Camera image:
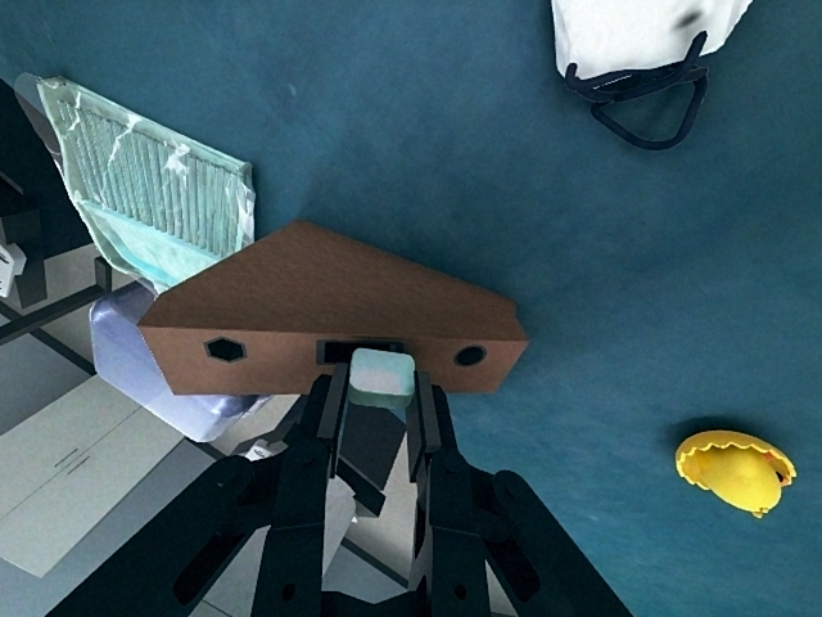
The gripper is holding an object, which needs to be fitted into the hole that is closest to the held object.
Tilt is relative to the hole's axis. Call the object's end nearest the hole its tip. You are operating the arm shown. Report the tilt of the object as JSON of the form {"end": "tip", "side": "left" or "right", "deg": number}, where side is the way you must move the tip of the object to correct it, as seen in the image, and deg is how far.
{"end": "tip", "side": "left", "deg": 7.0}
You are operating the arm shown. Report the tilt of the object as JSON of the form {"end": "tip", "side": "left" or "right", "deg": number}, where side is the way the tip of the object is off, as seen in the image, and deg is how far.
{"end": "tip", "side": "right", "deg": 7.0}
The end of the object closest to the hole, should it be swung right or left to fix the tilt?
It should be swung left.
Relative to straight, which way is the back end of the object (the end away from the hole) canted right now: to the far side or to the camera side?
Camera side
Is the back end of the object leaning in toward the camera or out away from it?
toward
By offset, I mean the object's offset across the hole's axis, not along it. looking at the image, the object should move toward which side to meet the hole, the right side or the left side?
the left side
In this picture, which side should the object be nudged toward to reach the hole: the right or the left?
It should be nudged toward the left.
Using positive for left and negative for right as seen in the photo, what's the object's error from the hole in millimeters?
-9.8 mm
